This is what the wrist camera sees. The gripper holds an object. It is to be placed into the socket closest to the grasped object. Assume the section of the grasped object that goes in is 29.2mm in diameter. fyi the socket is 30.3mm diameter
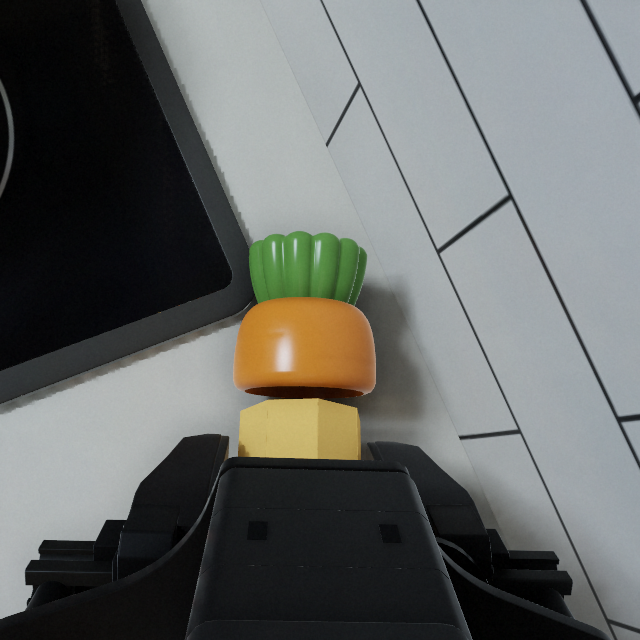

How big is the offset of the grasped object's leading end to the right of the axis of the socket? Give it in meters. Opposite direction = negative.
-0.0005

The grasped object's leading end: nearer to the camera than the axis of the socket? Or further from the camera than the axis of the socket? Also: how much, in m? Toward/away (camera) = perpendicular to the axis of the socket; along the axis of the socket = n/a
Unclear from this view: somewhere between 0.0020 m nearer and 0.0100 m further. A closer look or another angle would help.

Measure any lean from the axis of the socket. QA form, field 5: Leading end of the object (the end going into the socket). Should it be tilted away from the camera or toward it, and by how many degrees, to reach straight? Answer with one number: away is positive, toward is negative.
-12°

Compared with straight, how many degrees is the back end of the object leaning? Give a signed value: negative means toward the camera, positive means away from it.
-12°
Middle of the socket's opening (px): [304, 392]
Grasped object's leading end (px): [301, 415]
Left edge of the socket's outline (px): [243, 391]
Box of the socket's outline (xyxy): [244, 385, 364, 398]
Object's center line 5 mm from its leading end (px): [301, 435]
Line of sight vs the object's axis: 74°
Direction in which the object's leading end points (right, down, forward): [0.01, -0.92, 0.40]
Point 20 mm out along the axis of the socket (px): [302, 472]
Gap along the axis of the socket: 0.0059 m
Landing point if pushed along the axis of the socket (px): [302, 392]
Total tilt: 12°
